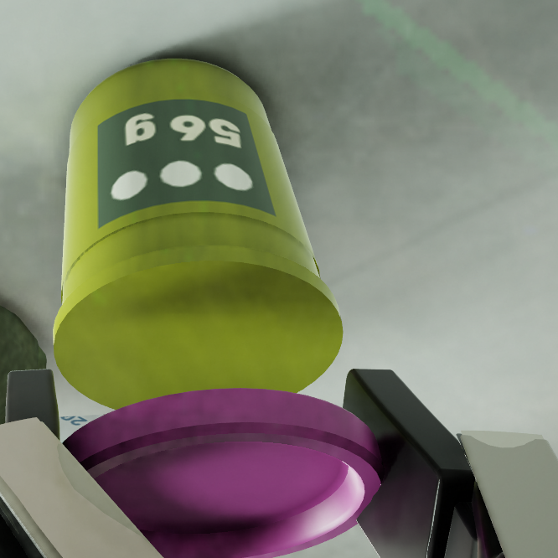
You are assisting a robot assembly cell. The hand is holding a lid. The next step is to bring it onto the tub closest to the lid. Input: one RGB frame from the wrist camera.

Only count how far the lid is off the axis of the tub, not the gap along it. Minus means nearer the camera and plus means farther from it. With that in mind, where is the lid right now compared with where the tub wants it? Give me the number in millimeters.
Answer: +2.2 mm
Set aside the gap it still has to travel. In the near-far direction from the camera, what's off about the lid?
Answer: It's too far from the camera.
